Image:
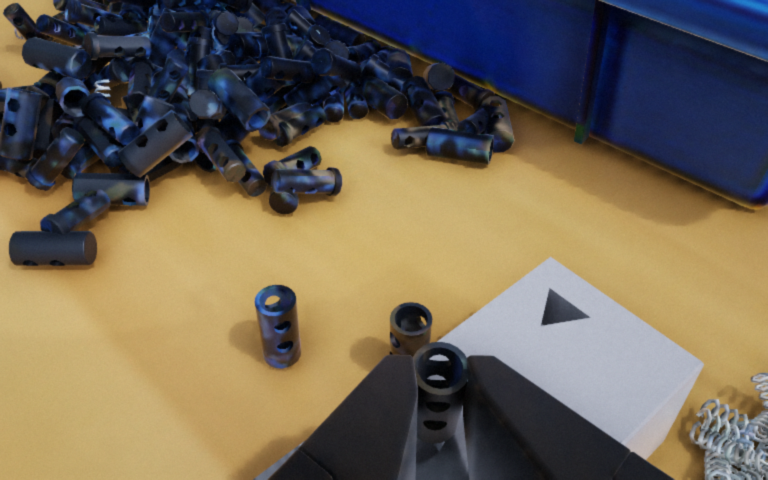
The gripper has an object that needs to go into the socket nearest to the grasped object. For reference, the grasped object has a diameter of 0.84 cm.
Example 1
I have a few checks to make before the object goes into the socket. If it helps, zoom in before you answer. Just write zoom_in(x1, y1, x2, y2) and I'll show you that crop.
zoom_in(300, 280, 500, 480)
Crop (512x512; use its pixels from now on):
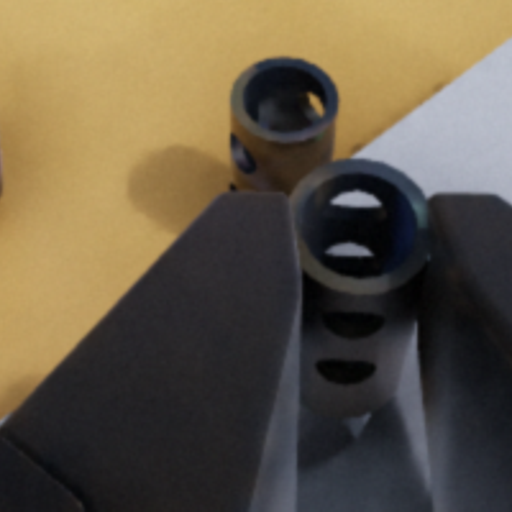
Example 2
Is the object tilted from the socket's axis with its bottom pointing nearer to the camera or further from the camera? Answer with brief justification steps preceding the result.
If it were straight, the object would be seen about 31° from end-on
It's seen about 24° from end-on
Its rear end leans 31 - 24 = 7° nearer to the camera, so its bottom points further from the camera
Final answer: further
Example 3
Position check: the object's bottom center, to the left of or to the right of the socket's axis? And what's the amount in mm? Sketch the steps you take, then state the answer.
Bottom at (339, 357), socket at (284, 385)
Gap along the axis ≈ 1.1 mm
Pushed straight in, it lands at (338, 366)
Its miss has a component of 52.2 px to the right
Scale that way ≈ 15.77 px/mm
Offset = 52.2 / 15.77 = 3.3 mm
Final answer: 3.3 mm right
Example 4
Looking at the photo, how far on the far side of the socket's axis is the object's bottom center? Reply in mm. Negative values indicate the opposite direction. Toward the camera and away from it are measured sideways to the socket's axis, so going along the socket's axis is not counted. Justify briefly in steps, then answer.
Bottom at (339, 357), socket at (284, 385)
Gap along the axis ≈ 1.1 mm
Pushed straight in, it lands at (338, 366)
Its miss has a component of 24.2 px further from the camera
Scale that way ≈ 13.94 px/mm
Offset = 24.2 / 13.94 = 1.7 mm
Final answer: 1.7
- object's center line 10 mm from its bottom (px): (349, 287)
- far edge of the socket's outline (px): (291, 308)
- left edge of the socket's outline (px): (195, 378)
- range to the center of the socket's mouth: 12.3 cm
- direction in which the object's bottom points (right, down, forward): [-0.01, 0.61, 0.80]
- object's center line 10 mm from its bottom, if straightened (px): (347, 268)
